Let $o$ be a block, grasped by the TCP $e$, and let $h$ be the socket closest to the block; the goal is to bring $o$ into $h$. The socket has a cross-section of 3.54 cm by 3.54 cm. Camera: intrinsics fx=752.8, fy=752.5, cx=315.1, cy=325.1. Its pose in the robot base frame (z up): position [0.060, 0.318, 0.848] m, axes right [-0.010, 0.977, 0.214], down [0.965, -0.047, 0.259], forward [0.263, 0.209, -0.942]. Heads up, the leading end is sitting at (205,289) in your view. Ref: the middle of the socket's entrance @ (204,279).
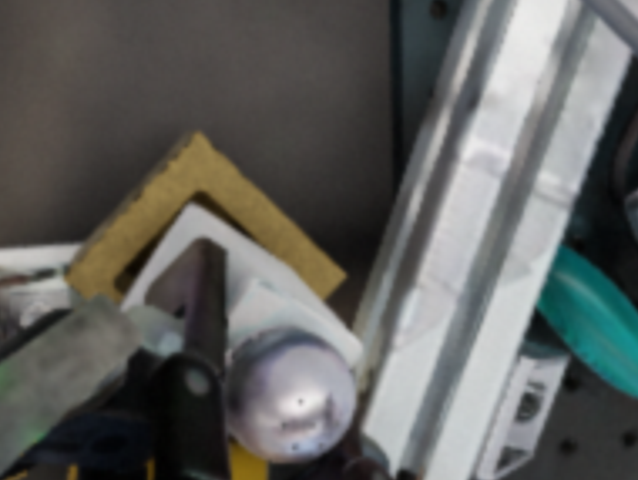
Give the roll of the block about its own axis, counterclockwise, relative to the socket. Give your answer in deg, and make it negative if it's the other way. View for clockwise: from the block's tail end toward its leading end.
7.8
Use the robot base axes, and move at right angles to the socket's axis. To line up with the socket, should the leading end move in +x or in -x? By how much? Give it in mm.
-x, 1.0 mm
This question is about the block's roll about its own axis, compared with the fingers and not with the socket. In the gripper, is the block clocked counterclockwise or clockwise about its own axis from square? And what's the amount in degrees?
Counterclockwise, 0.7°
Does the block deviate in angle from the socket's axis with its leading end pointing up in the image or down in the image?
Up
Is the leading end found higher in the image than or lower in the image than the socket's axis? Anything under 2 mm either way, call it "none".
none
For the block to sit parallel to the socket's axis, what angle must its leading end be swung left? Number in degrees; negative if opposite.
-8.5
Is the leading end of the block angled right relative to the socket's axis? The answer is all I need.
No
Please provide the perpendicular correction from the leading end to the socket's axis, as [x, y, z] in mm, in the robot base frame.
[-1.0, 0.3, 0.0]
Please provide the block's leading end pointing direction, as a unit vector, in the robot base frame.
[-0.09, -0.15, -0.98]
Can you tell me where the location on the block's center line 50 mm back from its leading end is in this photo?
(261,361)
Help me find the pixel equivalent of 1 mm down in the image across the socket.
3.6
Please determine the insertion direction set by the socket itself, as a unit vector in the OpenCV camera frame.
[-0.21, -0.26, 0.94]
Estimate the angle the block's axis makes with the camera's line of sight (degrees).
21.5°
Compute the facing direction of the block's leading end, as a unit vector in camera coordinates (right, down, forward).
[-0.35, -0.33, 0.87]
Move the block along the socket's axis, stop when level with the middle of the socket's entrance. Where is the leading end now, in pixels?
(203,282)
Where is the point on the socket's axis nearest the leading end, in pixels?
(206,286)
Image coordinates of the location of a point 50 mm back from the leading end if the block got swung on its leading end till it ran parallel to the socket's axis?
(225,343)
